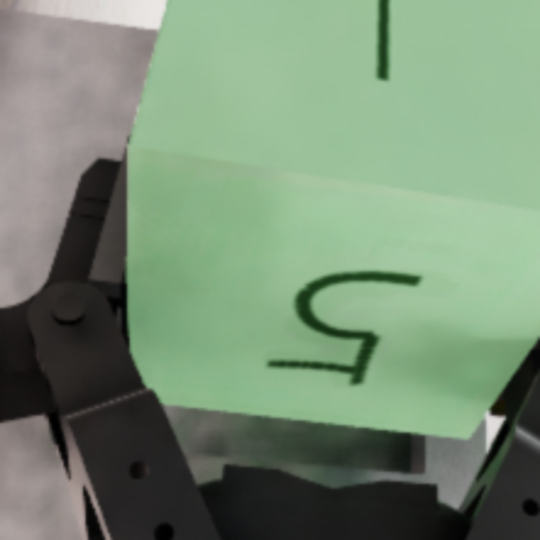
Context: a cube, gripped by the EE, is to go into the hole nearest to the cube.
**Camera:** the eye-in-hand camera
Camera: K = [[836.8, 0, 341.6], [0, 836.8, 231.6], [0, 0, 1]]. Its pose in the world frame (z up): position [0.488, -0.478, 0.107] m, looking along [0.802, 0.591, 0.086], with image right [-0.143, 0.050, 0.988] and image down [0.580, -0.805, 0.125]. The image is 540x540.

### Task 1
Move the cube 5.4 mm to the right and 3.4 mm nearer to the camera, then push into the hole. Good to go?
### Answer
Not yet. That move goes the wrong way. Swing the cube's rear end 14° nearer to the camera, pivoting on its leading end. Move the cube 5.4 mm to the left and 3.4 mm nearer to the camera. Then slide it straight in.
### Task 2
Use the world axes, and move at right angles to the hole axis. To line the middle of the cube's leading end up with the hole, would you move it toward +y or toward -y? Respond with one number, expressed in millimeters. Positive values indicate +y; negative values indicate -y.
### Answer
-2.8
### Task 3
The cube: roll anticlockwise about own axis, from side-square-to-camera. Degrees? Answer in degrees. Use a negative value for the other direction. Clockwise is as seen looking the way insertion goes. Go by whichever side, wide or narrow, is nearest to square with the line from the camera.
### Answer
10
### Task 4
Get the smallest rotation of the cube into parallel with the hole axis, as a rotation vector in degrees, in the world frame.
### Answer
[0, -3, 14]
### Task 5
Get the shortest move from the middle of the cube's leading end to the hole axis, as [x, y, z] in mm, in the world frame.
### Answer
[0.5, -2.8, -5.7]
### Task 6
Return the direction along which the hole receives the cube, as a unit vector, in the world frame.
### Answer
[0.99, 0.16, 0.00]
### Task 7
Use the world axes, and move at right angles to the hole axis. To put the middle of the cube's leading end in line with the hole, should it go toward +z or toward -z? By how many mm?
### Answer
-z, 5.7 mm
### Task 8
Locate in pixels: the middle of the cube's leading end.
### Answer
(309, 282)
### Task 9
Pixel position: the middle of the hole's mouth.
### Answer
(280, 308)
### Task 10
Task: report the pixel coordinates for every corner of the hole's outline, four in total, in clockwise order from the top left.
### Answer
(152, 162), (429, 195), (425, 475), (98, 446)
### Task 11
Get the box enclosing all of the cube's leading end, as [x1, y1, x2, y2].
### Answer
[124, 150, 469, 441]
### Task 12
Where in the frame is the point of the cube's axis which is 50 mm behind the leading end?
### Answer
(357, 119)
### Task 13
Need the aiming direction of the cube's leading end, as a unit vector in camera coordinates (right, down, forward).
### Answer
[-0.20, 0.63, 0.75]
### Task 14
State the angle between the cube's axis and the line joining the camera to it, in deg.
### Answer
38°
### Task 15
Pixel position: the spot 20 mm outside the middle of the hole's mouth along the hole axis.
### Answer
(286, 274)
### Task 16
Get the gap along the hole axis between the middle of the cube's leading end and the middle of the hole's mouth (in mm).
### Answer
10.7 mm
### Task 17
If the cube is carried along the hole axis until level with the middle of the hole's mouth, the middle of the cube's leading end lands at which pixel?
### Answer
(305, 300)
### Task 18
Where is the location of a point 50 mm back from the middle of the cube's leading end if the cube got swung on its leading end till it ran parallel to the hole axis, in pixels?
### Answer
(338, 168)
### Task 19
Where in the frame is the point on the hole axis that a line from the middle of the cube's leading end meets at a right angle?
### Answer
(283, 290)
